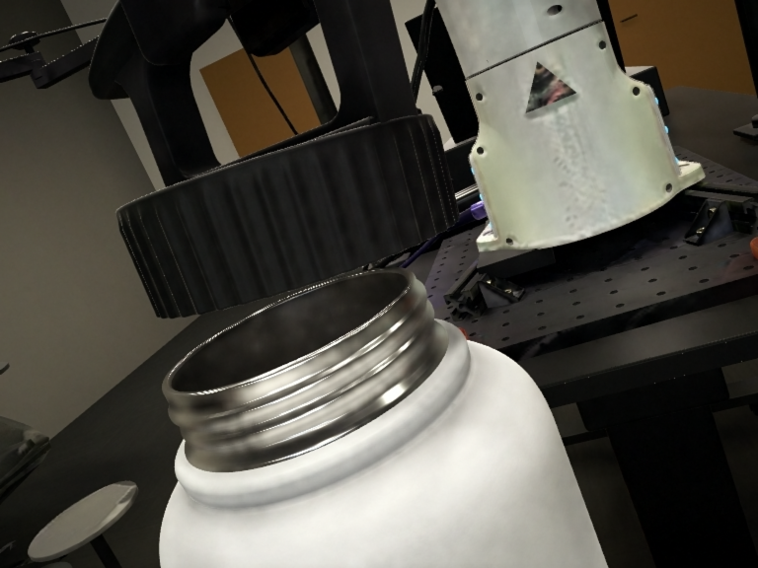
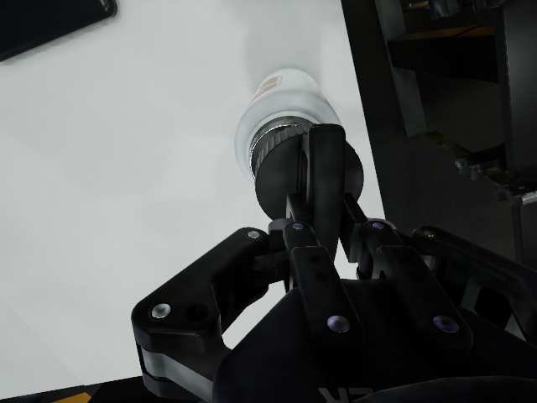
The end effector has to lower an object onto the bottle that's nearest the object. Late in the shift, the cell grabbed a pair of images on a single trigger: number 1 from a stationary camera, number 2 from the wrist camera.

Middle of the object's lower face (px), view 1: [310, 262]
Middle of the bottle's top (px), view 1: [288, 322]
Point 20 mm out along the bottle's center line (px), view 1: [249, 236]
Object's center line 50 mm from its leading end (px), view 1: [234, 32]
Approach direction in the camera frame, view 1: [0.37, 0.90, 0.23]
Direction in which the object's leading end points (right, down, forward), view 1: [0.29, 0.94, 0.18]
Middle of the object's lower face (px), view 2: [304, 171]
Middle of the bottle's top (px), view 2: [289, 163]
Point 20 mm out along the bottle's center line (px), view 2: [289, 174]
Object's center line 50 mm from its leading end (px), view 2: [317, 208]
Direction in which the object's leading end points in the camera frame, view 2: [-0.04, -0.49, 0.87]
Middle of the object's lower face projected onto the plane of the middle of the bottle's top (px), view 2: [304, 167]
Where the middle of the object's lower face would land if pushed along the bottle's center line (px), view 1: [327, 299]
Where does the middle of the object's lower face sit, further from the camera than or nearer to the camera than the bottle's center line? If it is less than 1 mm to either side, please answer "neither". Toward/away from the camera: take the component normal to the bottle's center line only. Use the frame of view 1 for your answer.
Further
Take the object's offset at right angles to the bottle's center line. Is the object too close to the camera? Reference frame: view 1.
No.
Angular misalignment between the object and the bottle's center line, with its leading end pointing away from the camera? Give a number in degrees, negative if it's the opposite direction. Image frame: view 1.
-2
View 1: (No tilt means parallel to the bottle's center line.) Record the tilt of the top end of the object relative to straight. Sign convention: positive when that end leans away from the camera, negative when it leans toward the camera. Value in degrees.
2°
